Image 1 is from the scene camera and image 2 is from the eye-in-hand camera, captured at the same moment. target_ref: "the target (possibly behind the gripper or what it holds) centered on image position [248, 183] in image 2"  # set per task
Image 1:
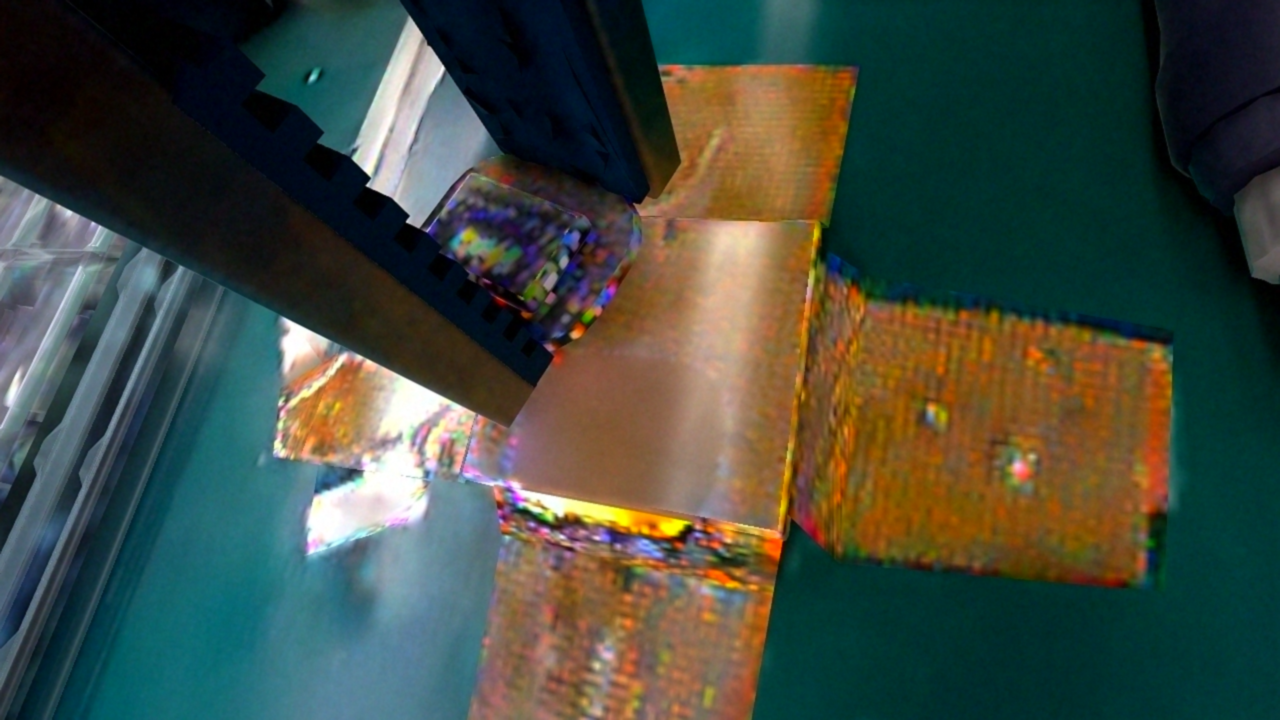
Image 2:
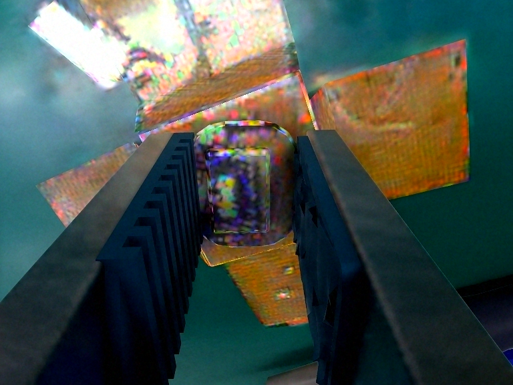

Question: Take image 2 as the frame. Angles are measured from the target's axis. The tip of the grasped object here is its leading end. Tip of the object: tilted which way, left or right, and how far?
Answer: 3° to the left

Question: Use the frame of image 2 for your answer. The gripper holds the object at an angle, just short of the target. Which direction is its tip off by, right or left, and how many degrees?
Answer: Left, 3 degrees

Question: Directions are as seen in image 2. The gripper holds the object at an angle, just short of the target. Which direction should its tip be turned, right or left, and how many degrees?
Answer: Right, 3 degrees

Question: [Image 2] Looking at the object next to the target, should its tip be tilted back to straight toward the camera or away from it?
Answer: Its tip should be tilted back toward the camera.

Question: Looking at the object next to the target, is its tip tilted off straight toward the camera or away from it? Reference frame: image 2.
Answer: Its tip is tilted off away from the camera.

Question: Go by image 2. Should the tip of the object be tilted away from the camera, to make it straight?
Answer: No

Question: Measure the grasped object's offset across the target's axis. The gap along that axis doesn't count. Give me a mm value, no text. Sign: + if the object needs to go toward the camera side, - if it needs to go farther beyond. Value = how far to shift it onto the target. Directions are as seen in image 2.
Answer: -9.9

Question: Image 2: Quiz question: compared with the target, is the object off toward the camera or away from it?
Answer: Toward it
